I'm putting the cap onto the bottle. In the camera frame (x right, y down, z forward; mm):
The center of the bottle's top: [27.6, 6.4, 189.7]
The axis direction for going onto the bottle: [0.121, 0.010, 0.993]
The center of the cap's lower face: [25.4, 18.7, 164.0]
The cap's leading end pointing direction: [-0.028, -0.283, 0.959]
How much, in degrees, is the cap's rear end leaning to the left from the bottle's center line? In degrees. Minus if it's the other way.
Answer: -8
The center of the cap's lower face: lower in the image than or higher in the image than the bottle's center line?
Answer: lower
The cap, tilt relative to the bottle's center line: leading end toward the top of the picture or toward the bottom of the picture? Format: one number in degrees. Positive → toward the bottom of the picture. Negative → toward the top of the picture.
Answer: -17
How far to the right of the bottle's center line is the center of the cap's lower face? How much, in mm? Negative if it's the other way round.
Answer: +0.9
